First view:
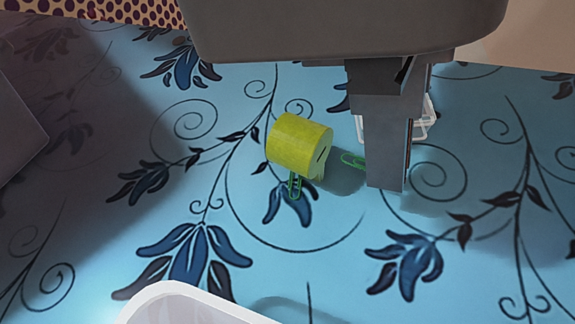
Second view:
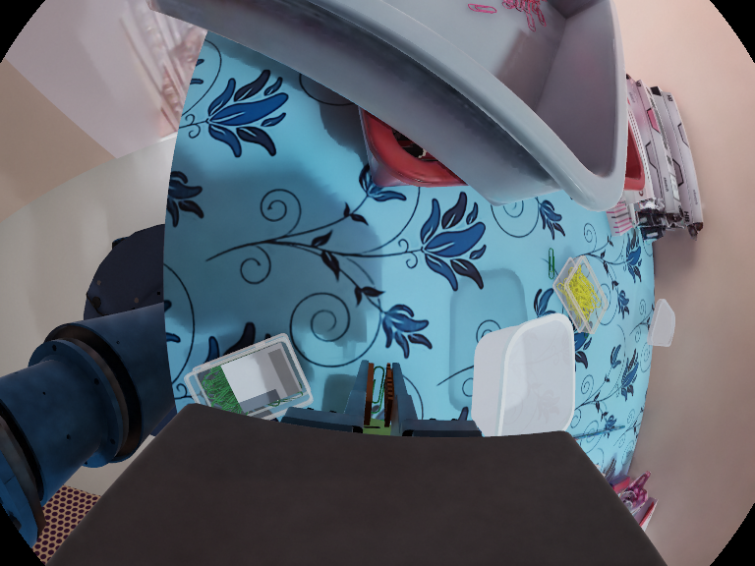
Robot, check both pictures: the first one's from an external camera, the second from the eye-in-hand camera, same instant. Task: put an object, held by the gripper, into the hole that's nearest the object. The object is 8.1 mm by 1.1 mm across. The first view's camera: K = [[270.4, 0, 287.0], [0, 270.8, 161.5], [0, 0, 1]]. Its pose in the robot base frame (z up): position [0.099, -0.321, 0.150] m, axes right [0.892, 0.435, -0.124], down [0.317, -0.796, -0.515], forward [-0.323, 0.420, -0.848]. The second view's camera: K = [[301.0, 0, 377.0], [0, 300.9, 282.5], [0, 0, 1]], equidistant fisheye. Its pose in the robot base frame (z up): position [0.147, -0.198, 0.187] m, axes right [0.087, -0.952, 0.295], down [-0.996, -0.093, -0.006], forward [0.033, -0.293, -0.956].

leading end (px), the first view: (341, 156)

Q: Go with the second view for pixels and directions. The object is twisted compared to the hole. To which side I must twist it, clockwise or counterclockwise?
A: Counterclockwise
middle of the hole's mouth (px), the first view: (321, 154)
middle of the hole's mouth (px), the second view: (371, 427)
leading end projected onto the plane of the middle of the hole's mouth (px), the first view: (323, 148)
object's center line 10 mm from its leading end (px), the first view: (359, 162)

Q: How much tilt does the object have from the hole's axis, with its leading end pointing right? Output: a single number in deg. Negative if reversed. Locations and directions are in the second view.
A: 0

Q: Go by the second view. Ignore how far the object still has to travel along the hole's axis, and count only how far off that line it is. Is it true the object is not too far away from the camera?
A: Yes

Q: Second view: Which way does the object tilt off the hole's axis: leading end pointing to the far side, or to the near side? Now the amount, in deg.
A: far side, 3 degrees

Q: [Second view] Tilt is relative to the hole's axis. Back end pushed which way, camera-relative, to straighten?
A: Away from the camera.
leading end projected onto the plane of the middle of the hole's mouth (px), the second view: (370, 429)
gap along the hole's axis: 10.1 mm
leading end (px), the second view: (372, 413)
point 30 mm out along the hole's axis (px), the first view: (377, 177)
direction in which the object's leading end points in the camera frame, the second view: [-0.16, 0.99, -0.01]
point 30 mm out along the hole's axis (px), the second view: (380, 380)
